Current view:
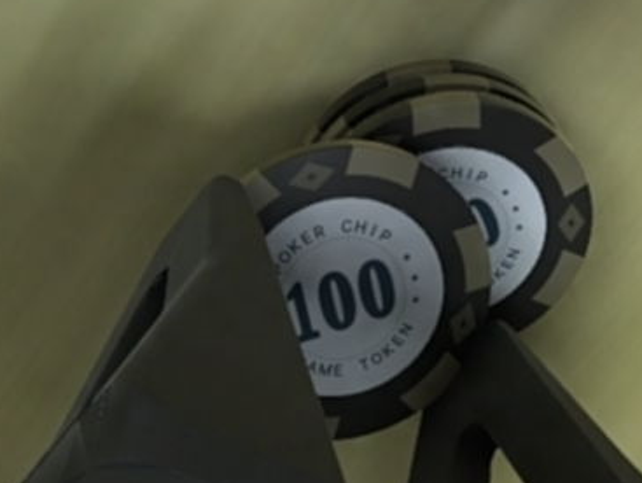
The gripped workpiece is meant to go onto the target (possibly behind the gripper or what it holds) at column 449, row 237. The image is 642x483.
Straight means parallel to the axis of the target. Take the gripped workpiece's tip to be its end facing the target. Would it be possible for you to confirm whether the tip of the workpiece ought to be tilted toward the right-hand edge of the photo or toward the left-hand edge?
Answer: It ought to be tilted toward the right-hand edge.
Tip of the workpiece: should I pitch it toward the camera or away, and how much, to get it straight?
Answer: Toward, 9°
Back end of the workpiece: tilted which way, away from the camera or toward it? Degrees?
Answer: Toward the camera, 9°
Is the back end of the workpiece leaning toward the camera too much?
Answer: Yes
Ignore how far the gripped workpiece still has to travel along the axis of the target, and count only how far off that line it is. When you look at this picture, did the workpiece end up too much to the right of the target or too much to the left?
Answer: left
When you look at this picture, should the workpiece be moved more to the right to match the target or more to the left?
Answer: right
